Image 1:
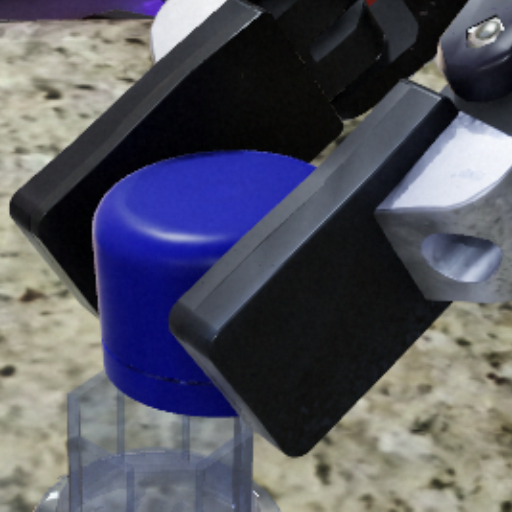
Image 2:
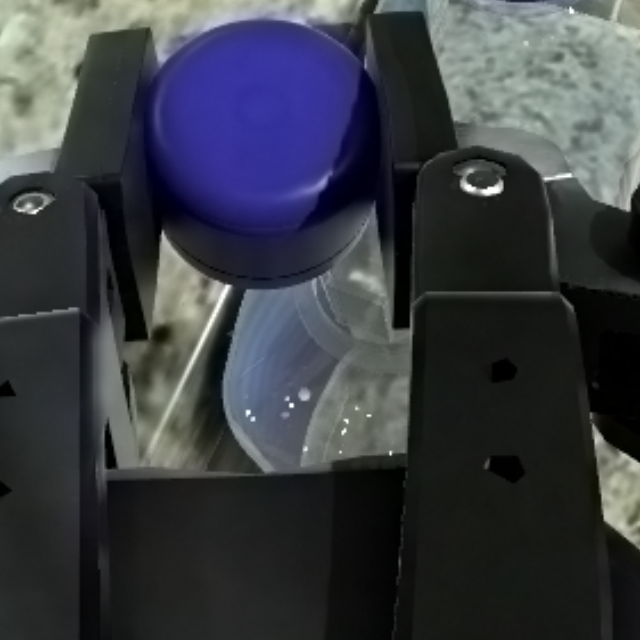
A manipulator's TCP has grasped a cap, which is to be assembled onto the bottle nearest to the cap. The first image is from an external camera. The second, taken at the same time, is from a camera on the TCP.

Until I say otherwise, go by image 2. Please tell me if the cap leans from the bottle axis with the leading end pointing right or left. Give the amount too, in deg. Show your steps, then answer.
Leading end at (263, 187)
20 mm back along its center line: (261, 110)
If it were straight, that would be at (231, 112)
The difference has a component of 28.8 px right
At about 8.6 px/mm, that's 28.8 / 8.6 = 3.3 mm
Its back end leans asin(3.3 / 20) = 9° that way, so its leading end points left
Answer: Left, 9°
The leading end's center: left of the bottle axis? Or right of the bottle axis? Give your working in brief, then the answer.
Leading end at (263, 187), bottle at (384, 228)
Gap along the axis ≈ 17.7 mm
Pushed straight on, it lands at (285, 240)
Its miss has a component of 98.6 px left
Scale that way ≈ 6.85 px/mm
Offset = 98.6 / 6.85 = 14.4 mm
Answer: Left
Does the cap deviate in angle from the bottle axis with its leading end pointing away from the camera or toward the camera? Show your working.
Leading end at (263, 187)
20 mm back along its center line: (261, 110)
If it were straight, that would be at (231, 112)
The difference has a component of 6.0 px toward the camera
At about 7.28 px/mm, that's 6.0 / 7.28 = 0.8 mm
Its back end leans asin(0.8 / 20) = 2° that way, so its leading end points away from the camera
Answer: Away
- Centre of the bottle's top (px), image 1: (159, 412)
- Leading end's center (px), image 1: (231, 355)
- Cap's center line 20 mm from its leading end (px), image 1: (220, 195)
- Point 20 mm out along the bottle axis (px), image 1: (162, 276)
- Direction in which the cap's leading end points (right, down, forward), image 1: [0.08, 0.93, 0.35]
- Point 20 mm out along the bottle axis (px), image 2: (372, 165)
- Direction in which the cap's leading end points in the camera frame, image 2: [0.04, 0.45, 0.89]
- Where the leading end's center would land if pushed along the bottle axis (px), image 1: (226, 478)
